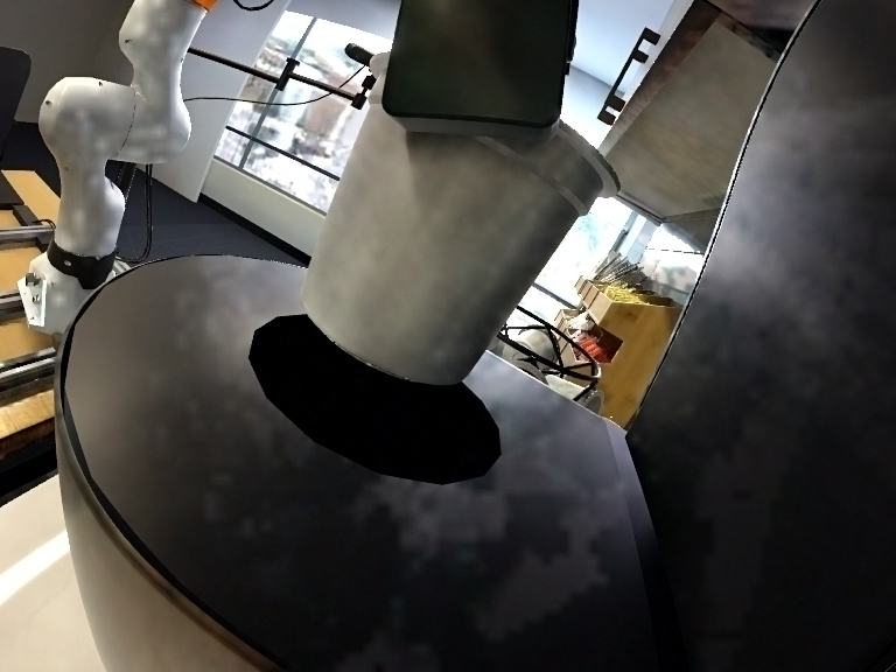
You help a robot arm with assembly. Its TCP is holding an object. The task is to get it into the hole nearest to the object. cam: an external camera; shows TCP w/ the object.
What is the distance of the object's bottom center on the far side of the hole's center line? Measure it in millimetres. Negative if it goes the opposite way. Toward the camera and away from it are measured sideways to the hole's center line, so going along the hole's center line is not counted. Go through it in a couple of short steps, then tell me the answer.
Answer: Bottom at (382, 336), hole at (381, 384)
Gap along the axis ≈ 9.8 mm
Pushed straight in, it lands at (362, 377)
Its miss has a component of 1.8 px nearer to the camera
Scale that way ≈ 2.2 px/mm
Offset = 1.8 / 2.2 = 0.8 mm
Answer: -0.8
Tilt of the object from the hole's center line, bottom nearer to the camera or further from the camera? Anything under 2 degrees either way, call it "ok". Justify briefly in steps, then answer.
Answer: If it were straight, the object would be seen about 69° from end-on
It's seen about 70° from end-on
Its top leans 70 - 69 = 1° further from the camera, so its bottom points nearer to the camera
Answer: ok
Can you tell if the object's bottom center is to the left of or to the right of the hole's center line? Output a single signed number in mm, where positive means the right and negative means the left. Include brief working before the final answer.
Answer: Bottom at (382, 336), hole at (381, 384)
Gap along the axis ≈ 9.8 mm
Pushed straight in, it lands at (362, 377)
Its miss has a component of 20.3 px to the left
Scale that way ≈ 4.9 px/mm
Offset = 20.3 / 4.9 = 4.1 mm
Answer: -4.1
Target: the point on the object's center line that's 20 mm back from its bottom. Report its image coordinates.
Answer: (429, 244)
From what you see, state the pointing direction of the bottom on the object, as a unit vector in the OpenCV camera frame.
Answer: [-0.47, 0.84, 0.26]
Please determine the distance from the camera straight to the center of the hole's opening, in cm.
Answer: 8.9 cm
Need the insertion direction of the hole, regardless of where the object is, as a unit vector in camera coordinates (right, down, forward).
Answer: [-0.47, 0.84, 0.29]
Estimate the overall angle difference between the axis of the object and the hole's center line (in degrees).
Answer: 1
